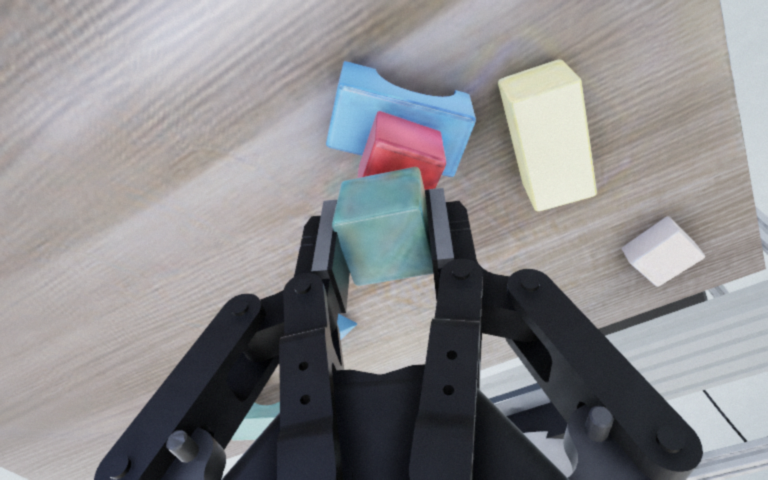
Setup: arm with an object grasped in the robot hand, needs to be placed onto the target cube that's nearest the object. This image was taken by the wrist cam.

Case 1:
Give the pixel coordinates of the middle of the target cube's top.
(399, 183)
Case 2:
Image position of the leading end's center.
(388, 204)
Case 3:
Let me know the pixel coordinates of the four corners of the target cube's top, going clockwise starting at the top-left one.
(375, 140), (448, 164), (420, 221), (353, 201)
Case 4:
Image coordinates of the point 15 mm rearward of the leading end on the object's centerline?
(387, 227)
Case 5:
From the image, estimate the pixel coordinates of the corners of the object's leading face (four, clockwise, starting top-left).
(339, 180), (419, 164), (433, 227), (360, 240)
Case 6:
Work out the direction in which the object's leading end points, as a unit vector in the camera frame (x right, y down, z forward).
[0.03, -0.60, 0.80]
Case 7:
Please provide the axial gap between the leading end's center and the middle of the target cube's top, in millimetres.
7
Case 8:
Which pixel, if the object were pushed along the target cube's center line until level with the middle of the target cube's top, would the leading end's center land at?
(388, 196)
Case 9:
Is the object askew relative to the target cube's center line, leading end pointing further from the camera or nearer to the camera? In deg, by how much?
0°
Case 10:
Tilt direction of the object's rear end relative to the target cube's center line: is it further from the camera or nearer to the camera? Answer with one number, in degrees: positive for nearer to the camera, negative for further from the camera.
0
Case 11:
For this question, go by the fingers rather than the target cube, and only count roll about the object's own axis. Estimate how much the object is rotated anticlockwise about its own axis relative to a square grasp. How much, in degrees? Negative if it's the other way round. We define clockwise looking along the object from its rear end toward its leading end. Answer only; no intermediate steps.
6
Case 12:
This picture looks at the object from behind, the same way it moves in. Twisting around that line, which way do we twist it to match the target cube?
Clockwise.
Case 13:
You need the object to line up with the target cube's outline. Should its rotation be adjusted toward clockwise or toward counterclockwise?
It should be adjusted toward clockwise.
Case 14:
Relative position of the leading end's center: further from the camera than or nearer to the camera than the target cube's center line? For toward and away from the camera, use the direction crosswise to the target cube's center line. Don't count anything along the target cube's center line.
Further
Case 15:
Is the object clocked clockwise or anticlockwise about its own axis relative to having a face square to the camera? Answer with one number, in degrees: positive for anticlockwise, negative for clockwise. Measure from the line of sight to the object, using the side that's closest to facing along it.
15
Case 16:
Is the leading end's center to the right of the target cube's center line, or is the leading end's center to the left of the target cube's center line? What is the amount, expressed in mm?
5 mm left
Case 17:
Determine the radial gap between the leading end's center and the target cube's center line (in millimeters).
7
